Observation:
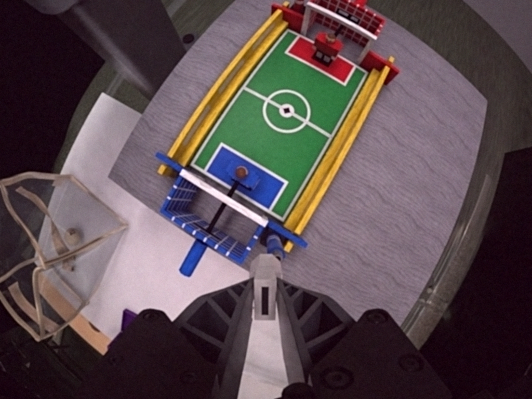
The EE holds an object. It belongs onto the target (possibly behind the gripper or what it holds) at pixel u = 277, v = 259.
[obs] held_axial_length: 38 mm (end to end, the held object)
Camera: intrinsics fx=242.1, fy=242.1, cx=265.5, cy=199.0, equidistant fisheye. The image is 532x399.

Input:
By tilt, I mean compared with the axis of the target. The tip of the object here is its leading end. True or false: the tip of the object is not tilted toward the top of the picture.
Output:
False

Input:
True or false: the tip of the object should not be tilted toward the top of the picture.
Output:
True

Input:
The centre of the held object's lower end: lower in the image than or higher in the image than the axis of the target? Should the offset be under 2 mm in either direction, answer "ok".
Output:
ok

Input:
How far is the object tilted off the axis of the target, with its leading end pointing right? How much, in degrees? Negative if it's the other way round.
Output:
1

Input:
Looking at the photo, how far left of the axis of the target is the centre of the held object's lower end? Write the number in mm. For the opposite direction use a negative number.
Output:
7.3

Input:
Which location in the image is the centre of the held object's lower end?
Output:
[265, 267]

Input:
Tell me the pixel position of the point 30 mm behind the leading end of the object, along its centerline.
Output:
[265, 292]

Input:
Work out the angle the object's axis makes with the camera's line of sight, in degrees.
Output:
22°

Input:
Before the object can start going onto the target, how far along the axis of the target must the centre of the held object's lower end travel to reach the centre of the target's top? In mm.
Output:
Can't tell exactly when looking along the axis: roughly 7 to 24 mm. A look from the side would settle it.

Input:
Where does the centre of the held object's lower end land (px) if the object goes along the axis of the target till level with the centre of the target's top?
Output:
[265, 259]
